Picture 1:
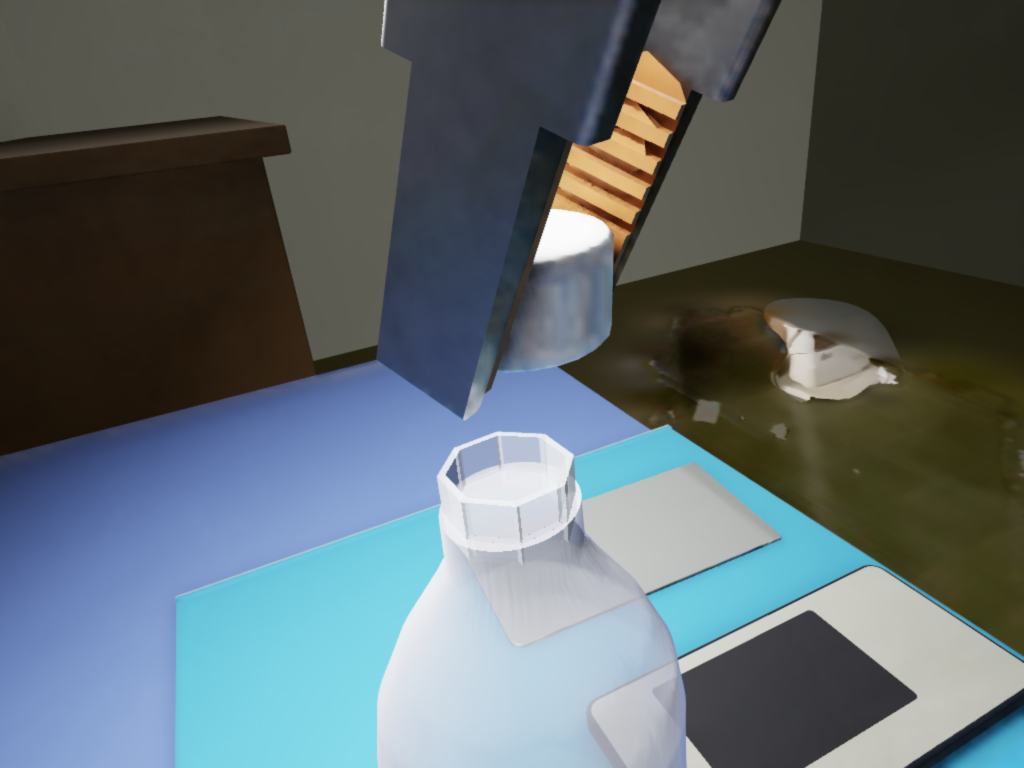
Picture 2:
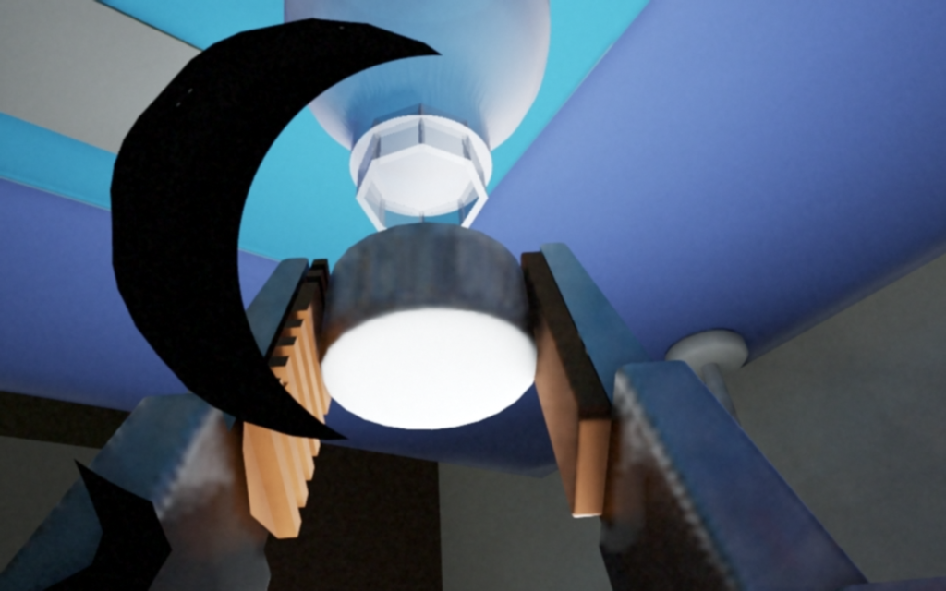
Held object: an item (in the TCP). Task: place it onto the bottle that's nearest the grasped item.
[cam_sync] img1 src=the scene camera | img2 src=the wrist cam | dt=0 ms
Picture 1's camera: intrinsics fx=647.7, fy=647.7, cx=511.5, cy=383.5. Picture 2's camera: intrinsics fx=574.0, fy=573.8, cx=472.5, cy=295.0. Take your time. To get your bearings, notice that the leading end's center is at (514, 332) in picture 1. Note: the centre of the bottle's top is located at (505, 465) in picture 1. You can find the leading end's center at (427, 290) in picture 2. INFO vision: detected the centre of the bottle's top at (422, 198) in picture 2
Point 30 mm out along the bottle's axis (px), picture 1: (486, 305)
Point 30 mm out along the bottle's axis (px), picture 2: (426, 329)
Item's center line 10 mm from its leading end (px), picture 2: (429, 343)
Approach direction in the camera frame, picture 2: [-0.07, -0.79, 0.61]
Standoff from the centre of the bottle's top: 26.3 mm
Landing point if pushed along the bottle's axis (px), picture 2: (424, 176)
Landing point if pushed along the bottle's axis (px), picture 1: (528, 473)
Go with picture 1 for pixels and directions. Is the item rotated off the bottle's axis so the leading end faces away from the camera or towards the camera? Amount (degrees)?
2° away
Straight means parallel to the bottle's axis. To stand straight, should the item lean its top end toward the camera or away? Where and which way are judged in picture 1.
away
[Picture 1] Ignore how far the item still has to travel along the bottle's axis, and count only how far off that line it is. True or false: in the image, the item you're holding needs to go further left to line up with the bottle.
True
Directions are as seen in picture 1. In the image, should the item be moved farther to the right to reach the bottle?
No
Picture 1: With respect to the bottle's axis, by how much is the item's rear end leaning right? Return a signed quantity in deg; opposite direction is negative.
3
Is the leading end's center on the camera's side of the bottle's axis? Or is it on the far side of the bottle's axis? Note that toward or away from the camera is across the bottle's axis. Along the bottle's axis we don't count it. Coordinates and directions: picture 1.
Camera's side
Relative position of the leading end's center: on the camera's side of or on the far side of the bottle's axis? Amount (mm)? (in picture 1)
3.6 mm to the camera's side
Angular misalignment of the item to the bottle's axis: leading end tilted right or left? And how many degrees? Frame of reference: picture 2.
0°
